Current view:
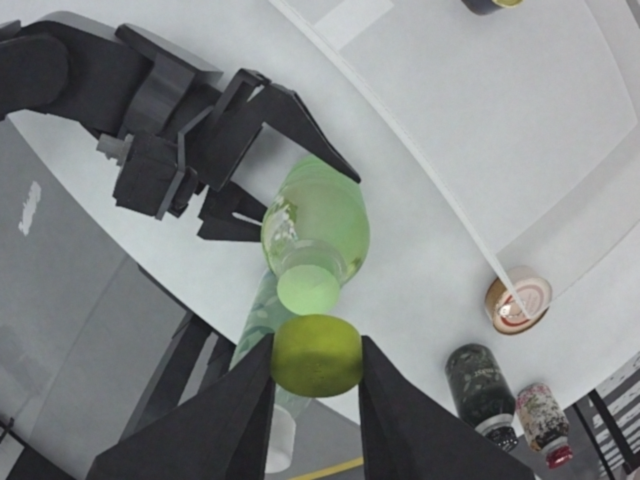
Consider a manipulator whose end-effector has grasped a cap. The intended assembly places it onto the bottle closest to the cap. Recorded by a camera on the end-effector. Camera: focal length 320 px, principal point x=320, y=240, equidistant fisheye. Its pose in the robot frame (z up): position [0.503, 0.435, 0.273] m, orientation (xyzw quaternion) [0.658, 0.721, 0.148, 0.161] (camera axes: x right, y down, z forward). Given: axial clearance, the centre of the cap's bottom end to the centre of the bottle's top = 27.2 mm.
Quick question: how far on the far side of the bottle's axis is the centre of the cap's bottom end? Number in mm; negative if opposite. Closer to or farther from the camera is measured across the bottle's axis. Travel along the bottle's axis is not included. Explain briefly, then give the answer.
Leading end at x=317, y=344, bottle at x=308, y=291
Gap along the axis ≈ 27.2 mm
Pushed straight on, it lands at x=320, y=298
Its miss has a component of 5.8 px away from the camera
Scale that way ≈ 1.99 px/mm
Offset = 5.8 / 1.99 = 2.9 mm
So: 2.9

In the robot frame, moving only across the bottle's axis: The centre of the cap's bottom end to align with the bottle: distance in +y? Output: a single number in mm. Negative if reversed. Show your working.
Move right ≈ -5.2 mm, along [0.00, 1.00, 0.00]
Move away from the camera ≈ -2.9 mm, along [1.00, 0.00, 0.00]
y: -5.2 × 1.0 + -2.9 × 0.0 = -5.2 mm
So: -5.2

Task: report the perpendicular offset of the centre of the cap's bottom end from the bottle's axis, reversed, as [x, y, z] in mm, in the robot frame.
[-2.9, -5.2, 0.0]

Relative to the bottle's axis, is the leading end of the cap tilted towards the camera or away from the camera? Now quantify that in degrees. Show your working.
Leading end at x=317, y=344
10 mm back along its center line: x=316, y=368
If it were straight, that would be at x=316, y=365
The difference has a component of 2.4 px away from the camera
At about 2.04 px/mm, that's 2.4 / 2.04 = 1.2 mm
Its tail end leans asin(1.2 / 10) = 7° that way, so its leading end points towards the camera
So: 7 deg towards

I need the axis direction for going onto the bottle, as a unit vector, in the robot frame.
[0.00, 0.00, -1.00]

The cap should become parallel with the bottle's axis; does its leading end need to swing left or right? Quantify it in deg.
1 deg right
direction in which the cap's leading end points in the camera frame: [0.03, -0.53, 0.85]
